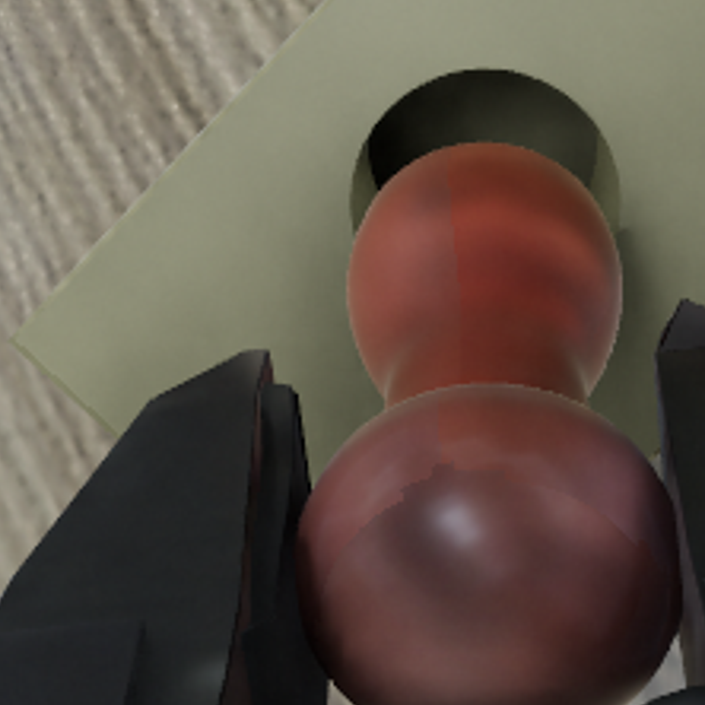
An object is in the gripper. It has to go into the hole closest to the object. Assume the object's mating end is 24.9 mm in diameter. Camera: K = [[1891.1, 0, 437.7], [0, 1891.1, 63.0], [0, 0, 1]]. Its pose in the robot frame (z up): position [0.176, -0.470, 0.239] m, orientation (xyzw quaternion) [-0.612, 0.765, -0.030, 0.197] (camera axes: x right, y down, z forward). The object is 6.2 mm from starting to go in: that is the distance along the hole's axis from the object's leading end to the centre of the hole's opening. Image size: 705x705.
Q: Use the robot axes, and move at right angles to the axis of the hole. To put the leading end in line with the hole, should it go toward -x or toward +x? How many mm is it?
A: 3.1 mm +x
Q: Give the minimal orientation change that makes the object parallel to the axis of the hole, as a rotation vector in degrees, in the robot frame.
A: [3, 15, 4]
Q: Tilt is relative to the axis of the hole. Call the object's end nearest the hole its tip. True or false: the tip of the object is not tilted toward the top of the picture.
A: False
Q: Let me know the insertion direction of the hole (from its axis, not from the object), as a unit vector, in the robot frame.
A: [0.44, 0.15, -0.88]
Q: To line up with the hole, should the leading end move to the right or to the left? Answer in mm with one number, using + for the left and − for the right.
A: -0.2
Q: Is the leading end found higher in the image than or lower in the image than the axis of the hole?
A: Lower
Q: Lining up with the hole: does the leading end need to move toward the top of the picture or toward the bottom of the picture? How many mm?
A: 3.6 mm up
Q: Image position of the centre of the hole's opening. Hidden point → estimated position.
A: [485, 202]
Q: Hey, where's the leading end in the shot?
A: [483, 253]
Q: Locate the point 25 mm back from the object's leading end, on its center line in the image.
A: [486, 399]
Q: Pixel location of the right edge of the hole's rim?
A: [621, 203]
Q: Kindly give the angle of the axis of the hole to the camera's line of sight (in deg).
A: 11
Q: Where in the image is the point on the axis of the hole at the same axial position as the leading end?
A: [486, 215]
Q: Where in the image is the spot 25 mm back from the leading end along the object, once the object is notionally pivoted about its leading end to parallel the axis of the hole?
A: [486, 321]
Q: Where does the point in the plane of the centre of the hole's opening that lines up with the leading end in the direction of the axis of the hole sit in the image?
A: [483, 239]
